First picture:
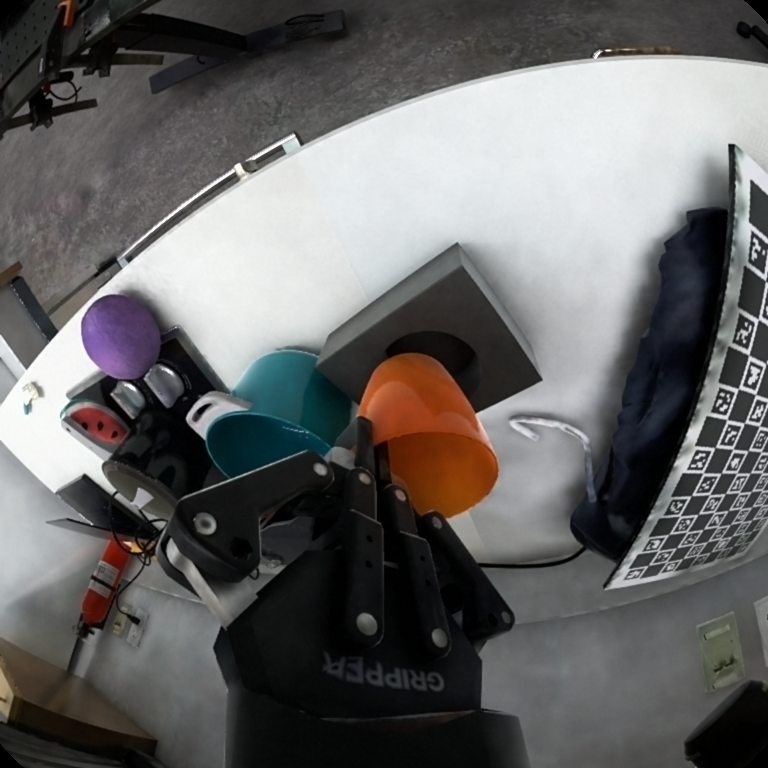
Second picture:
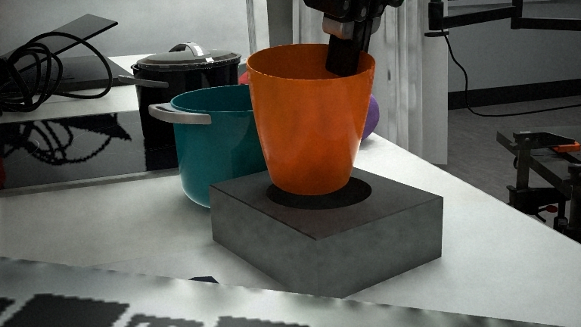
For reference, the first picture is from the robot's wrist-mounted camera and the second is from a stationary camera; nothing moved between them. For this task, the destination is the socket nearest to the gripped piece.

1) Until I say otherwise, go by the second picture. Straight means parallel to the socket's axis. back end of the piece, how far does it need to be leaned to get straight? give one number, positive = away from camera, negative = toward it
+9°
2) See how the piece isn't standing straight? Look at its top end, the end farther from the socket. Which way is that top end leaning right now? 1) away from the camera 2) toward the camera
2
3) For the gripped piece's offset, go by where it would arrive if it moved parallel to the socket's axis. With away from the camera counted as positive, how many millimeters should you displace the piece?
-13.1 mm
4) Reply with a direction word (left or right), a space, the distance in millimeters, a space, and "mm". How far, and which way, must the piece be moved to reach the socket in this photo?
right 5.4 mm
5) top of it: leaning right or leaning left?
right
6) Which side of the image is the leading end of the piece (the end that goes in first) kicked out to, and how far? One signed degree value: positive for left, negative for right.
2°
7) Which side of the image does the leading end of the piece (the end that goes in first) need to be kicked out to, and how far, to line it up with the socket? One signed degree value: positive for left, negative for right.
-2°
